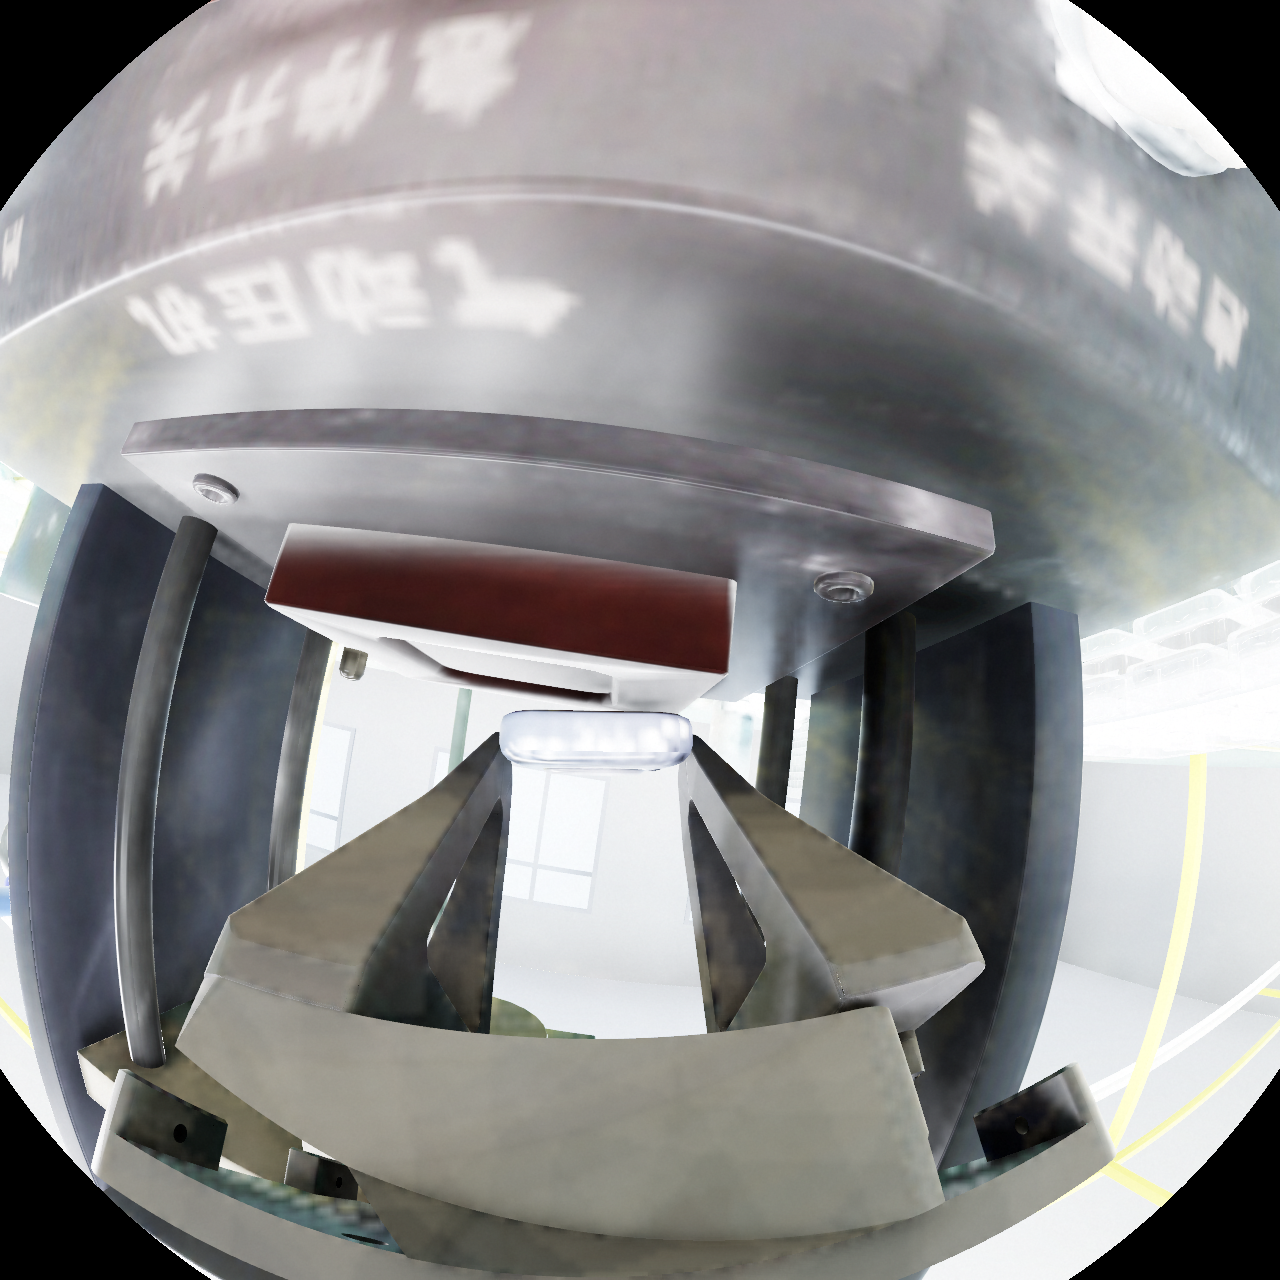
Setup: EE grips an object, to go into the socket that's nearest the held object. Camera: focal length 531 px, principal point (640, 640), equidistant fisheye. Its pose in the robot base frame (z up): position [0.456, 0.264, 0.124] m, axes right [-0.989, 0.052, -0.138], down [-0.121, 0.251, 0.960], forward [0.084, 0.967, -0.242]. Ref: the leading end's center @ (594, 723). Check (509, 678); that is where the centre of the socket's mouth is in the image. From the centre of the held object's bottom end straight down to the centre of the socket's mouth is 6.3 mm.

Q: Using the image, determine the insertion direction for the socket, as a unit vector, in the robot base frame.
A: [0.00, 0.00, -1.00]

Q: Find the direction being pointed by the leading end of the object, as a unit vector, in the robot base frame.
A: [0.14, 0.02, -0.99]

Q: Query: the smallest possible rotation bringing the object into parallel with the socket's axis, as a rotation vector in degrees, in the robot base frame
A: [-1, 8, 0]

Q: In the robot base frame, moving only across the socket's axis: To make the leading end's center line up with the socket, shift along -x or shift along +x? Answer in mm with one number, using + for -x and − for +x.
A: -18.7

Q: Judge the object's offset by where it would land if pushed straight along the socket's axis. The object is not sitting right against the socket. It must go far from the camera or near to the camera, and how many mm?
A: Near to the camera, by 4.4 mm.

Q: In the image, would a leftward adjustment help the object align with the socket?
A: Yes

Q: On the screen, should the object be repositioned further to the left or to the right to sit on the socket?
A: It should be repositioned further to the left.

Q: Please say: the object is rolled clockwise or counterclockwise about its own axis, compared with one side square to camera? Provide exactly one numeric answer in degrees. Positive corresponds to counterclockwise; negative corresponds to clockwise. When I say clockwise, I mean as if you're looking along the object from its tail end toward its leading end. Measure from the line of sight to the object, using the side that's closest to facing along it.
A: -2

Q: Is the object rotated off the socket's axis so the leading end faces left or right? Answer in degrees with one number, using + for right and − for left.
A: -8

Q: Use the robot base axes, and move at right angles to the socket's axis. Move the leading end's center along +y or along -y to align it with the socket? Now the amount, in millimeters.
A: 9.0 mm -y

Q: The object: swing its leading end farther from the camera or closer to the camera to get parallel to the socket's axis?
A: Closer

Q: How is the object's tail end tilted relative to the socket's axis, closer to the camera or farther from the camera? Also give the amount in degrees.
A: 3 deg closer

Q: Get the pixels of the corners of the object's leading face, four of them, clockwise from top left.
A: (495, 706), (699, 710), (662, 734), (520, 731)

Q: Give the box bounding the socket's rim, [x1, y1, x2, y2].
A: [361, 632, 620, 708]

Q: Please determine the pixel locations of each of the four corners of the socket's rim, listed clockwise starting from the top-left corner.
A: (361, 632), (620, 674), (616, 708), (443, 679)

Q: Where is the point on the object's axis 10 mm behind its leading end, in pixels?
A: (594, 767)

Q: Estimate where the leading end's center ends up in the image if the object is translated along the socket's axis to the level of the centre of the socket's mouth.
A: (598, 696)
